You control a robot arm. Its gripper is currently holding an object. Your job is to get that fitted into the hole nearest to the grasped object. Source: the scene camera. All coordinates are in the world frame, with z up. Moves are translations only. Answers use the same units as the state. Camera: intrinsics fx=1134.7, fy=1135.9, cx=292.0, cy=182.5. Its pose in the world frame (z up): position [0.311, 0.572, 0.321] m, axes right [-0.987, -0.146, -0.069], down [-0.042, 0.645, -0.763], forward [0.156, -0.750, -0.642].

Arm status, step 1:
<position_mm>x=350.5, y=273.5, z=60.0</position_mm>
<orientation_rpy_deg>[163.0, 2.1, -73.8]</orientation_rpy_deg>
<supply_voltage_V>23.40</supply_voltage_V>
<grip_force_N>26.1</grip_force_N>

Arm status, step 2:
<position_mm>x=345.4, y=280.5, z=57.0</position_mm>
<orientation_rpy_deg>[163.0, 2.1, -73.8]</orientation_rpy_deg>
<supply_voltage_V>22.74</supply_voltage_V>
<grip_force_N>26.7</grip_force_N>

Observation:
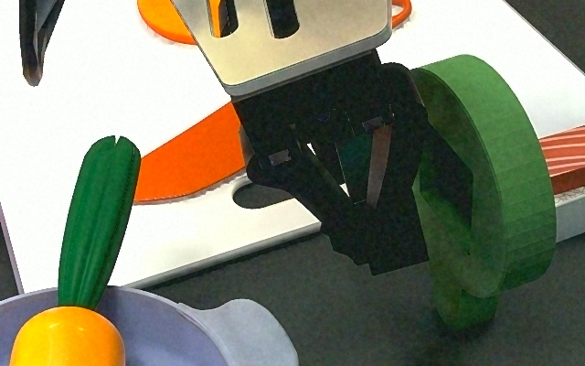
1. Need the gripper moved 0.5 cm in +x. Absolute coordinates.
x=350.4, y=280.5, z=57.0
